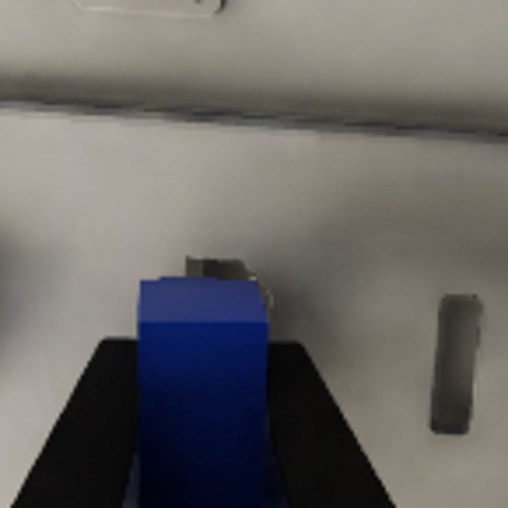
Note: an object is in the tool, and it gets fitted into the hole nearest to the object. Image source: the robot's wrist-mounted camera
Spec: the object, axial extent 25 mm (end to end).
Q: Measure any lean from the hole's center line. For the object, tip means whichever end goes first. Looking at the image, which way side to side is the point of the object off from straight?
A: Left
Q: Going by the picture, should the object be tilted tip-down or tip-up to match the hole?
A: tip-down
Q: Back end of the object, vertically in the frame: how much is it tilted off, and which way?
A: 3°, down
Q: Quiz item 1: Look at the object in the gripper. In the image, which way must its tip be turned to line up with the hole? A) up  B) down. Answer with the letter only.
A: B
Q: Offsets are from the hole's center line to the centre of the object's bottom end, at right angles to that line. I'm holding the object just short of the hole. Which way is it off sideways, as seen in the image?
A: Left.
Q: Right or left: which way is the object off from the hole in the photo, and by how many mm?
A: Left, 3 mm
